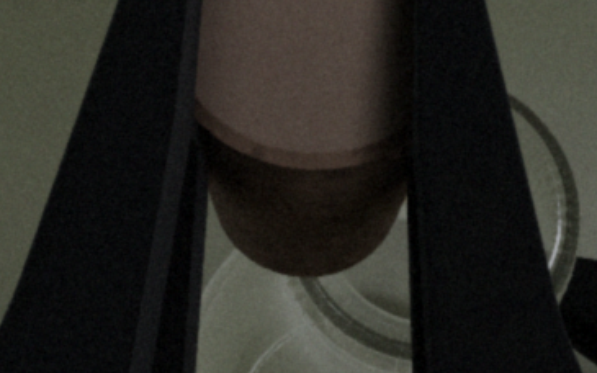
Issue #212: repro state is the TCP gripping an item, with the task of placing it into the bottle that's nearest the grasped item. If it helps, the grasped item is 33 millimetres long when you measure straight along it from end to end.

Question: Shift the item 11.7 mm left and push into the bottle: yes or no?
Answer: No. That move goes the wrong way. Tilt the item's top 11° down in the image, pivoting on its leading end. Move the item 11.7 mm right. Then push it straight in.
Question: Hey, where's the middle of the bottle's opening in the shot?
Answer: (433, 210)
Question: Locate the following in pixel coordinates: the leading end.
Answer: (306, 192)
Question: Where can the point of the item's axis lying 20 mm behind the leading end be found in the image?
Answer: (311, 98)
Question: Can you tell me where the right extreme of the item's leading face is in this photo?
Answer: (400, 193)
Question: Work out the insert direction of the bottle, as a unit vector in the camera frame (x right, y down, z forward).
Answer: [-0.05, 0.24, 0.97]
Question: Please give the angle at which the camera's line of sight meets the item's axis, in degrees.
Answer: 22°
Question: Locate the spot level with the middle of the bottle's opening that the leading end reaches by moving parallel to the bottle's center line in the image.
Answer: (307, 202)
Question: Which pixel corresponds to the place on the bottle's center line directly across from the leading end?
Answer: (437, 201)
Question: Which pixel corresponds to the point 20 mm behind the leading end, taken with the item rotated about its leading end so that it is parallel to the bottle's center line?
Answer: (305, 144)
